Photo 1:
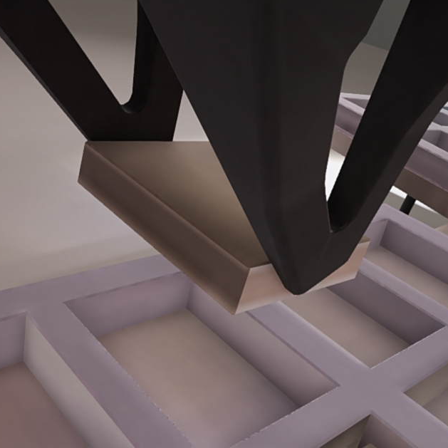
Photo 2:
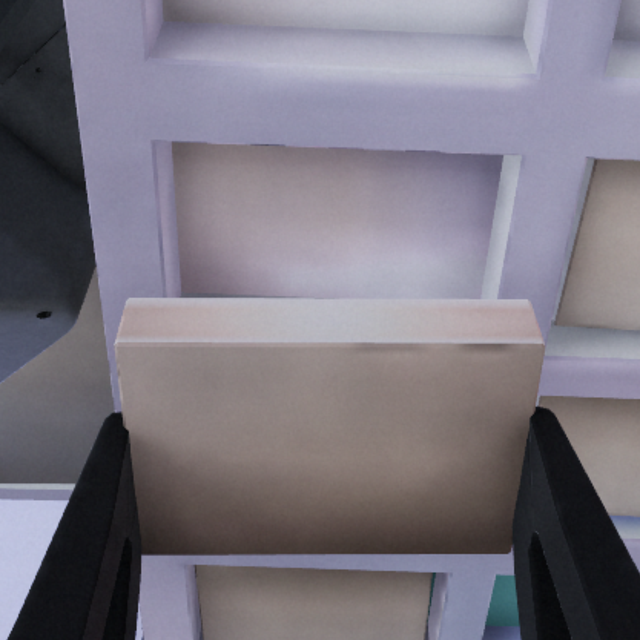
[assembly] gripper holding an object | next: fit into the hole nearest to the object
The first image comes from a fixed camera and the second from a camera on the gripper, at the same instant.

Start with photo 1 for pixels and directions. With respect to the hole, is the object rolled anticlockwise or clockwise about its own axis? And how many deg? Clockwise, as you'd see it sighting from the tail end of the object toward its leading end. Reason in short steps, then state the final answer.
Across its leading end, its midline runs from (145, 178) to (301, 295)
Matched to the hole, that would run from (146, 178) to (299, 296)
So it's rolled about 1° anticlockwise
So: 1 degree anticlockwise
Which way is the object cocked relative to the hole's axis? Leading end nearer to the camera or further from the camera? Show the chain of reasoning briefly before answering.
Leading end at (214, 230)
10 mm back along its center line: (226, 189)
If it were straight, that would be at (222, 188)
The difference has a component of 0.5 px further from the camera
At about 1.79 px/mm, that's 0.5 / 1.79 = 0.3 mm
Its tail end leans asin(0.3 / 10) = 2° that way, so its leading end points nearer to the camera
So: nearer
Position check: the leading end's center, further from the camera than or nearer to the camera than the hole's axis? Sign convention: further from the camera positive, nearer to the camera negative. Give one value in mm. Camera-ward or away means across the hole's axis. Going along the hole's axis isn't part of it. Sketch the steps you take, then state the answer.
Photo 1: leading end at (214, 230), hole at (198, 343)
Photo 2: leading end at (327, 406), hole at (333, 256)
Let g be the gap along the axis, d the offset away from photo 1's camera, and s the offset to the right in photo 1
s ≈ -1.9 mm
In photo 1 it looks 24.2 mm out along the axis: 0.8 g + 0.6 d + 0.01 s = 24.2
In photo 2 it looks 21.0 mm out along the axis: 0.6 g - 0.58 d - 0.55 s = 21.0
Solving: g = 31.6 mm, d = -1.7 mm
So: -1.7
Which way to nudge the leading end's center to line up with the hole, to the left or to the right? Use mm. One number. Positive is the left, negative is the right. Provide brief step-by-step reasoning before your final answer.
Leading end at (214, 230), hole at (198, 343)
Gap along the axis ≈ 31.5 mm
Pushed straight in, it lands at (190, 346)
Its miss has a component of 8.1 px to the left
Scale that way ≈ 4.16 px/mm
Offset = 8.1 / 4.16 = 1.9 mm
So: -1.9
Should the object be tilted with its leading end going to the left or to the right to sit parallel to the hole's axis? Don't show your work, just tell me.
right
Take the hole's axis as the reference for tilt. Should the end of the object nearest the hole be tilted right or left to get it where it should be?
right
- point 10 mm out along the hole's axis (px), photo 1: (206, 309)
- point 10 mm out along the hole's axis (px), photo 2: (332, 295)
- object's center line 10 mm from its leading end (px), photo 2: (328, 458)
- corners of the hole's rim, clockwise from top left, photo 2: (153, 140), (524, 156), (489, 355), (168, 342)
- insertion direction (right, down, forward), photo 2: [0.02, -0.58, 0.82]
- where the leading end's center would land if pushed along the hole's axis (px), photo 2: (331, 267)
